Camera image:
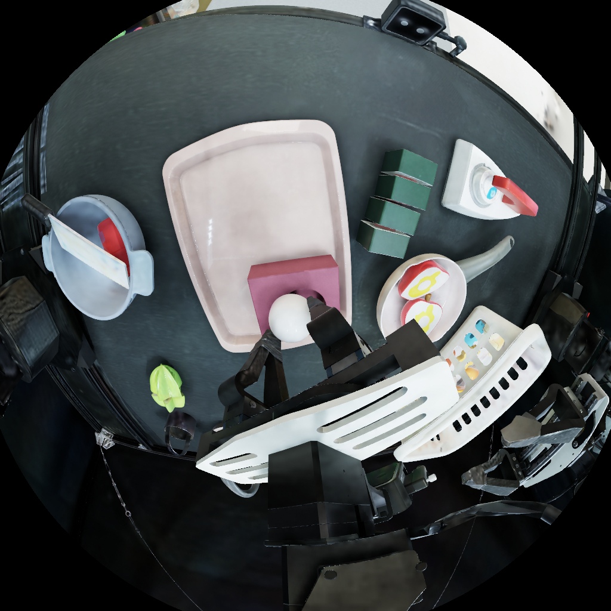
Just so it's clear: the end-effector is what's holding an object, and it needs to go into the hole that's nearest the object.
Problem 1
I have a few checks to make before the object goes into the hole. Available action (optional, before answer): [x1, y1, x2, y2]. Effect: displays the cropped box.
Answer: [200, 240, 340, 380]
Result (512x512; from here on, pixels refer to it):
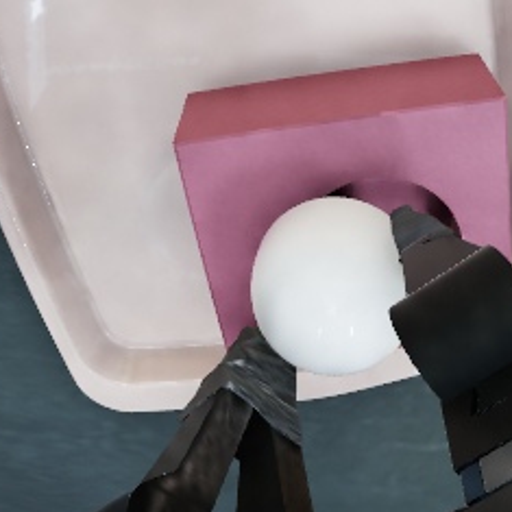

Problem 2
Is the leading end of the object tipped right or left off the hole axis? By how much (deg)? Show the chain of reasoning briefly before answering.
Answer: Leading end at (338, 272)
30 mm back along its center line: (328, 336)
If it were straight, that would be at (346, 352)
The difference has a component of 15.1 px left
At about 4.91 px/mm, that's 15.1 / 4.91 = 3.1 mm
Its tail end leans asin(3.1 / 30) = 6° that way, so its leading end points right
Answer: Right, 6°

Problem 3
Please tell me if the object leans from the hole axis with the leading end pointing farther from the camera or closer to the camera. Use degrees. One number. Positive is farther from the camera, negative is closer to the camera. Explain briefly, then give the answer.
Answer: If it were straight, the object would be seen about 34° from end-on
It's seen about 26° from end-on
Its tail end leans 34 - 26 = 8° closer to the camera, so its leading end points farther from the camera
Answer: 8
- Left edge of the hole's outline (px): (295, 264)
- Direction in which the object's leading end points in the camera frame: [0.02, -0.40, 0.92]
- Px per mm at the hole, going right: 4.1
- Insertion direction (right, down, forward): [-0.10, -0.52, 0.85]
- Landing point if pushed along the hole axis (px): (336, 257)
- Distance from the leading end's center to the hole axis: 10.4 mm
